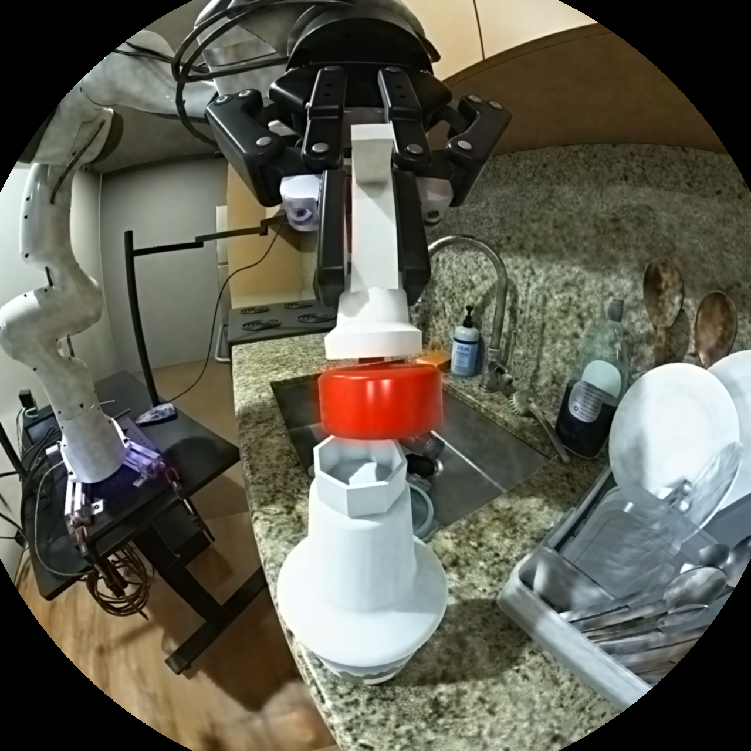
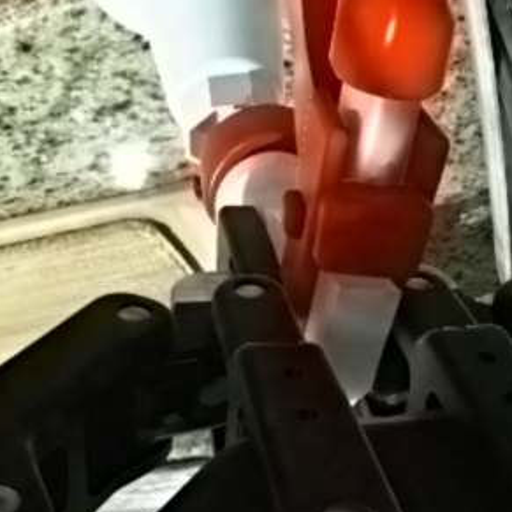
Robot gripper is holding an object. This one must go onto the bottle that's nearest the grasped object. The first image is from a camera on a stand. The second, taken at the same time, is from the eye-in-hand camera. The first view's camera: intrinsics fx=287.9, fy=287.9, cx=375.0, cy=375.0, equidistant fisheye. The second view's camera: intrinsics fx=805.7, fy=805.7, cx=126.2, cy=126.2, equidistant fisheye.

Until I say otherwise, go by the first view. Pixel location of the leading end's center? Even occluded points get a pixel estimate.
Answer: [382, 421]

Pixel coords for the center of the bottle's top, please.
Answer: [359, 455]

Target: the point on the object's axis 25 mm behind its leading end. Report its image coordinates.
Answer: [377, 330]

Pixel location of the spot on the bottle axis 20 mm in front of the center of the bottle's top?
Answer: [358, 393]

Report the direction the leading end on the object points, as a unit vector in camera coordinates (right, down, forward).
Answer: [0.05, 1.00, 0.08]

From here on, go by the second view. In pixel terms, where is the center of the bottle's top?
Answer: [233, 139]

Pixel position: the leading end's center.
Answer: [264, 162]

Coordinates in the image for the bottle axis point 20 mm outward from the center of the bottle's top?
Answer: [242, 200]

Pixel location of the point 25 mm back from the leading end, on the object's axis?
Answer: [279, 218]

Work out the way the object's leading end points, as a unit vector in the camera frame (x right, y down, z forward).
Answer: [0.01, -0.46, 0.89]

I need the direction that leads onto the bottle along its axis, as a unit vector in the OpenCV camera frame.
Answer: [-0.03, -0.73, 0.68]

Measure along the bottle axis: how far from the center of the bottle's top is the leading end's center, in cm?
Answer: 0.99 cm

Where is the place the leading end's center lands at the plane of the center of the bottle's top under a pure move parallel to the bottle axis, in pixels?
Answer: [259, 133]

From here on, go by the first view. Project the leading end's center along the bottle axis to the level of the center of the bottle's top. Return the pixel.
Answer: [381, 449]

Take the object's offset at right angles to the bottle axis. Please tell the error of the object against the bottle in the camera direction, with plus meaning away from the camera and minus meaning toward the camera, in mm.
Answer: +2.6 mm

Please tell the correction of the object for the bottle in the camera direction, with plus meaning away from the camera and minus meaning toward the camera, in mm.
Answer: -2.6 mm

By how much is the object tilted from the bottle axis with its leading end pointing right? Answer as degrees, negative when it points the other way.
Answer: 4.1

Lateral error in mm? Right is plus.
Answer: 6.3 mm

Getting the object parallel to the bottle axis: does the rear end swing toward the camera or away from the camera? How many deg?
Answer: 19.2° toward

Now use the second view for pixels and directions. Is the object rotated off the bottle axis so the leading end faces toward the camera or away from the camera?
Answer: Away

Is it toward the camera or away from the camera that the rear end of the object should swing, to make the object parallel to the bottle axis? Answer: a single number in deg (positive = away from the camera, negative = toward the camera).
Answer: 19.5
